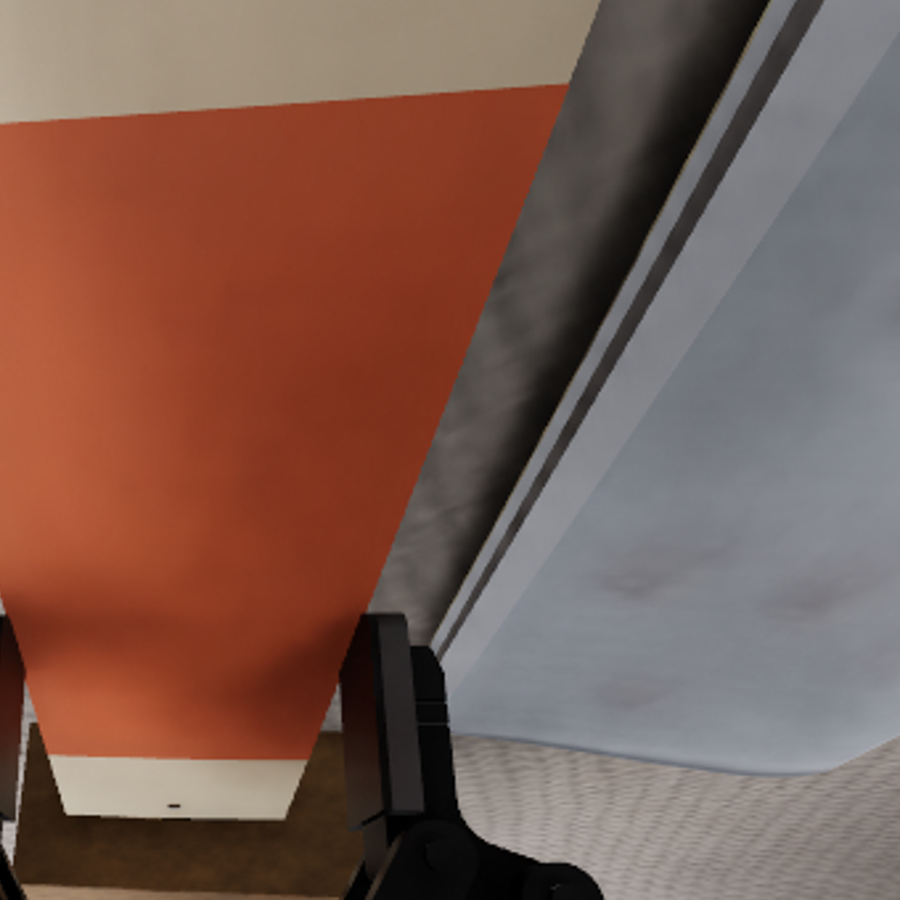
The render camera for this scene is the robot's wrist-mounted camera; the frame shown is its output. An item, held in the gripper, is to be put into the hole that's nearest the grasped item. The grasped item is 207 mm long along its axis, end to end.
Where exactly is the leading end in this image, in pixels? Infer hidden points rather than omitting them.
(173, 816)
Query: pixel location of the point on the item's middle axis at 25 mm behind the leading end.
(174, 780)
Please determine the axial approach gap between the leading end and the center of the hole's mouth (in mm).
17.3
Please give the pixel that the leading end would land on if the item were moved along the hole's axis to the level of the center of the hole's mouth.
(171, 836)
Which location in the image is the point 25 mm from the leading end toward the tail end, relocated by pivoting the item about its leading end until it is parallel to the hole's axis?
(177, 783)
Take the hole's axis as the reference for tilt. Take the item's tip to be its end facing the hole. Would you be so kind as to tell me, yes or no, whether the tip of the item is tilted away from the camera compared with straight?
No
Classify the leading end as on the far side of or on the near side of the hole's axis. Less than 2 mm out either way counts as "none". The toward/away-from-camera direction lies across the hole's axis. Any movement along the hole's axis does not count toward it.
near side
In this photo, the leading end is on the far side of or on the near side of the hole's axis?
near side
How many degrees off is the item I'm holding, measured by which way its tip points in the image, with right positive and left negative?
2°
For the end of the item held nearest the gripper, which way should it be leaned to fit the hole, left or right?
right
